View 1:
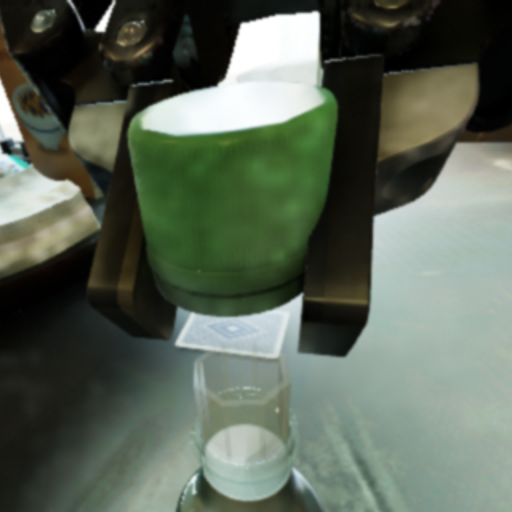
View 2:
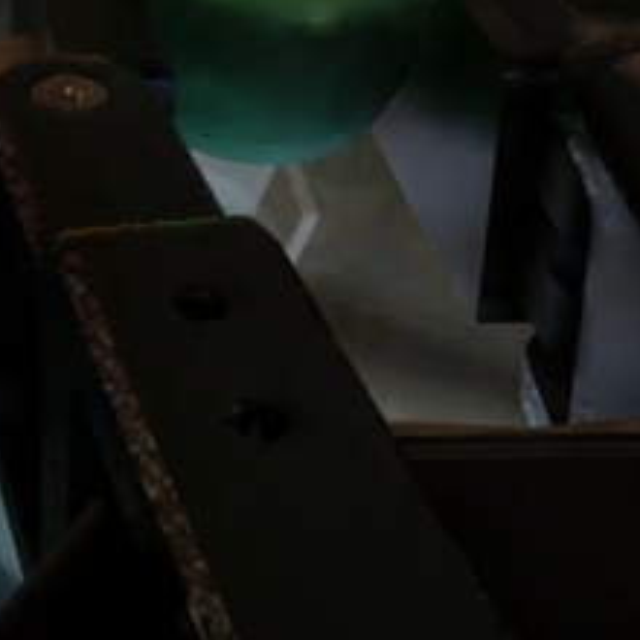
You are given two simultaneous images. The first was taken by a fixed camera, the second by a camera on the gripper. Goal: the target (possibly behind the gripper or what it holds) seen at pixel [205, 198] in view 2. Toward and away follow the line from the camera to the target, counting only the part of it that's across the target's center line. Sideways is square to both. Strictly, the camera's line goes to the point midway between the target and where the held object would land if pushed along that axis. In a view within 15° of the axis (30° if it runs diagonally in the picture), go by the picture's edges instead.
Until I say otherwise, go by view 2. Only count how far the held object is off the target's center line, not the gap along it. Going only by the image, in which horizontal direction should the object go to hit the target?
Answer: Rightward
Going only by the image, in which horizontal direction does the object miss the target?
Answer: Leftward
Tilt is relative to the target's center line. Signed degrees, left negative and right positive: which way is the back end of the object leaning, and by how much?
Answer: -3°
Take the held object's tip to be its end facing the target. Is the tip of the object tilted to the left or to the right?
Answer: The tip is tilted to the right.
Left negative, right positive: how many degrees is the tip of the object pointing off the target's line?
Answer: 3°
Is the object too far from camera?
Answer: Yes
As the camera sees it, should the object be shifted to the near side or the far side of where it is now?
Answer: the near side
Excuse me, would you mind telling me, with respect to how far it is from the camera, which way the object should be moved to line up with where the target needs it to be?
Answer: Nearer the camera
